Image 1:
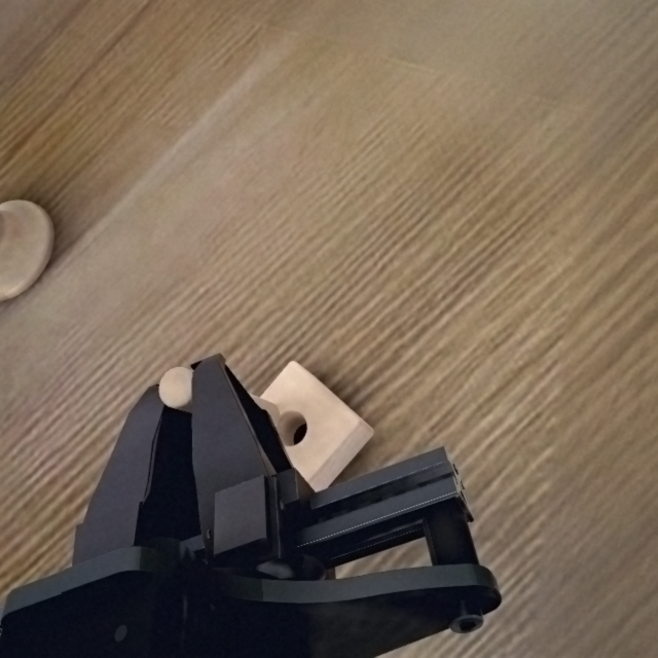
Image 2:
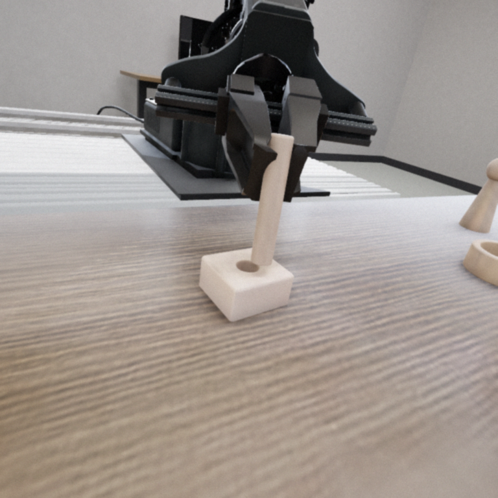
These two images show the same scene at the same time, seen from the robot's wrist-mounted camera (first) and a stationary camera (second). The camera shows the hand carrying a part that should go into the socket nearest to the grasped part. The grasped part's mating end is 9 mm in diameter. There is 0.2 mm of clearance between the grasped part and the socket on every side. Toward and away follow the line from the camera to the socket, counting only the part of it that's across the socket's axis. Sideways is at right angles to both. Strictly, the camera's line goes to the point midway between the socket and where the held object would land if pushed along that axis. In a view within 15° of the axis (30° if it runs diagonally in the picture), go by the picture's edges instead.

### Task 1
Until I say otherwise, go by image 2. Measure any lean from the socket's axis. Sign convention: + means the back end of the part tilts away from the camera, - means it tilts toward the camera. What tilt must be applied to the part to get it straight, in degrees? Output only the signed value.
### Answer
-4.7

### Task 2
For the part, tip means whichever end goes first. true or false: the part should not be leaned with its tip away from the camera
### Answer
false

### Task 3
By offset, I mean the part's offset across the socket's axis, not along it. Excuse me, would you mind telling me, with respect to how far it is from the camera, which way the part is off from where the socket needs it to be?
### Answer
Too near the camera

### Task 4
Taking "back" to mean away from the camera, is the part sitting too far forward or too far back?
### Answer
too far forward
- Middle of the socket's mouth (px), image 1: [289, 428]
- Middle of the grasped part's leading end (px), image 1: [265, 417]
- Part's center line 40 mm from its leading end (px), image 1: [195, 392]
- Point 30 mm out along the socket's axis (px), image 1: [243, 402]
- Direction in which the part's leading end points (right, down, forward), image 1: [0.31, 0.25, 0.92]
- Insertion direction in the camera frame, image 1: [0.32, 0.33, 0.89]
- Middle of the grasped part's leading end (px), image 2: [261, 261]
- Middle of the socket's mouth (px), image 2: [247, 265]
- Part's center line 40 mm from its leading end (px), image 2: [278, 162]
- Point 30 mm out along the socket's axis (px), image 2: [258, 198]
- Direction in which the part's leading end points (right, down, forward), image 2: [-0.15, 0.92, 0.36]
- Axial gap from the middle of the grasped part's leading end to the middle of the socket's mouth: 4.6 mm
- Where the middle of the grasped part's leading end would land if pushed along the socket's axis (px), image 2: [259, 271]
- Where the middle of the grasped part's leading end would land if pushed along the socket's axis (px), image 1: [271, 420]
